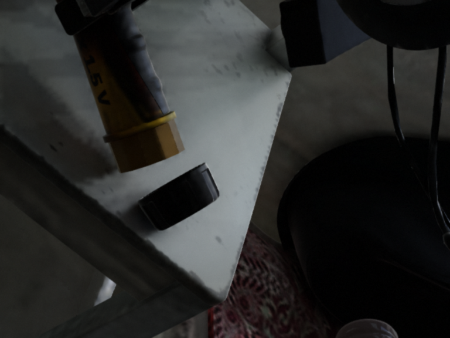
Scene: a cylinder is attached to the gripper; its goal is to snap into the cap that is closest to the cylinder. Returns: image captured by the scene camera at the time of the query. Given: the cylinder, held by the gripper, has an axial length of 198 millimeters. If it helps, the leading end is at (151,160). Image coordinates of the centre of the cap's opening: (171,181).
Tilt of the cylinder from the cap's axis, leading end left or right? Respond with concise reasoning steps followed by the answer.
Leading end at (151,160)
50 mm back along its center line: (125,89)
If it were straight, that would be at (113,94)
The difference has a component of 13.2 px right
At about 1.53 px/mm, that's 13.2 / 1.53 = 8.6 mm
Its rear end leans asin(8.6 / 50) = 10° that way, so its leading end points left
Final answer: left

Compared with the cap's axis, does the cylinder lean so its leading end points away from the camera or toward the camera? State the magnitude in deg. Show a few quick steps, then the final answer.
If it were straight, the cylinder would be seen about 90° from end-on
It's seen about 85° from end-on
Its rear end leans 90 - 85 = 5° toward the camera, so its leading end points away from the camera
Final answer: away, 5°

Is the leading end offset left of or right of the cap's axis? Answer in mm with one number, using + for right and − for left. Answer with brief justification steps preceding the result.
Leading end at (151,160), cap at (171,181)
Gap along the axis ≈ 18.2 mm
Pushed straight in, it lands at (165,184)
Its miss has a component of 6.5 px left
Scale that way ≈ 1.52 px/mm
Offset = 6.5 / 1.52 = 4.3 mm
Final answer: -4.3

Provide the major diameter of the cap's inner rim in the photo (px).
71 px

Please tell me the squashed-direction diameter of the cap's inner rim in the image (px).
2 px

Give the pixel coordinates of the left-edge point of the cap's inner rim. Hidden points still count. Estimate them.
(139,199)

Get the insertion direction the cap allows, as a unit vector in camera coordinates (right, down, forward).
[0.50, 0.87, 0.03]

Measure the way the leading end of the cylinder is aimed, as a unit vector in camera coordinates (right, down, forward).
[0.33, 0.93, 0.12]

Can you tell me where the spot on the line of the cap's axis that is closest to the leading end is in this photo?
(157,157)
